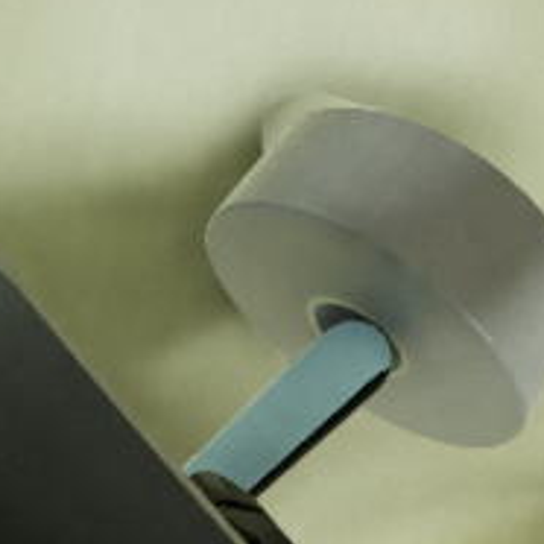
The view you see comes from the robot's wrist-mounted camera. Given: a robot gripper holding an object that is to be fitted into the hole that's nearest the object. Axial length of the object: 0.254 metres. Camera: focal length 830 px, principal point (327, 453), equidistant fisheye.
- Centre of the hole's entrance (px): (357, 338)
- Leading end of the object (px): (378, 336)
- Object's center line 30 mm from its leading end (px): (249, 450)
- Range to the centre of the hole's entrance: 15.2 cm
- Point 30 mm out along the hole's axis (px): (264, 472)
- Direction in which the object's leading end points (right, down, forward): [0.71, -0.65, 0.27]
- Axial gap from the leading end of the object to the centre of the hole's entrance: 1.1 mm
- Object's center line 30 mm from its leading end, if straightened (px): (281, 478)
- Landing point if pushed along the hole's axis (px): (382, 331)
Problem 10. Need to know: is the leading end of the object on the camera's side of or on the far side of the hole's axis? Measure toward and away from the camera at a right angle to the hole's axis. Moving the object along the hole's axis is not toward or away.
Camera's side
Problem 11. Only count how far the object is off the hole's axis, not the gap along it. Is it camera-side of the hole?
Yes.
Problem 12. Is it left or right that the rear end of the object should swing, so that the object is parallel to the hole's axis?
Right
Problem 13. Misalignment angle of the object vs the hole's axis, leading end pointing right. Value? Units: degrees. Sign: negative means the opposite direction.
13
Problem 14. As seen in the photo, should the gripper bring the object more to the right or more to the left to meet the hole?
It should bring it more to the left.
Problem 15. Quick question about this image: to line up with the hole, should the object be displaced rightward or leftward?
It should be displaced leftward.
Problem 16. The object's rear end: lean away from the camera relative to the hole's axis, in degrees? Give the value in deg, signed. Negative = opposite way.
-2
